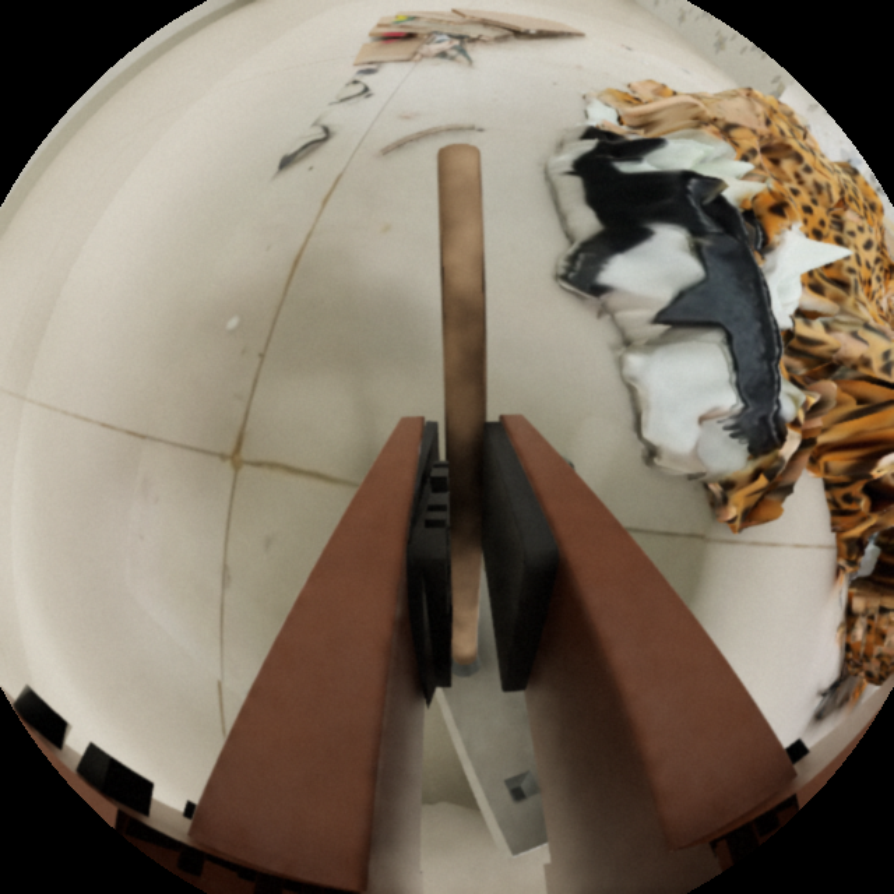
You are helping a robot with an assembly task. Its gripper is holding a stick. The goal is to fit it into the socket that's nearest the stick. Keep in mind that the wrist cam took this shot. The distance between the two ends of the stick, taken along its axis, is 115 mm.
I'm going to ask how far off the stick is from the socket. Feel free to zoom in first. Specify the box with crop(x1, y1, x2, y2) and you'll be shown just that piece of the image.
crop(400, 560, 540, 700)
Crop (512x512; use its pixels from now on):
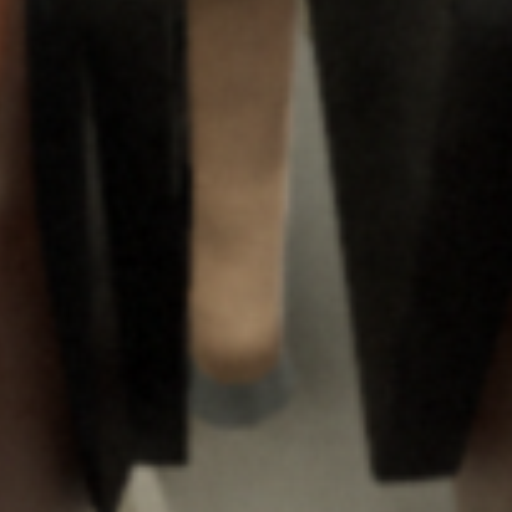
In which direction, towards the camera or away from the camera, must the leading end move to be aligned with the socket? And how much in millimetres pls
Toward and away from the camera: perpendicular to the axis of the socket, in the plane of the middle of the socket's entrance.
towards, 3 mm
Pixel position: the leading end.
(236, 346)
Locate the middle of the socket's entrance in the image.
(236, 379)
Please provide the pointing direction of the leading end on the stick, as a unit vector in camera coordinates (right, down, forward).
[0.03, 0.93, 0.36]
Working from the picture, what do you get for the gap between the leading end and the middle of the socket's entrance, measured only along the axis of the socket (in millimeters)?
1 mm
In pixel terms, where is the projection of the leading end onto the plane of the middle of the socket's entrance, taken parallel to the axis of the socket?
(236, 353)
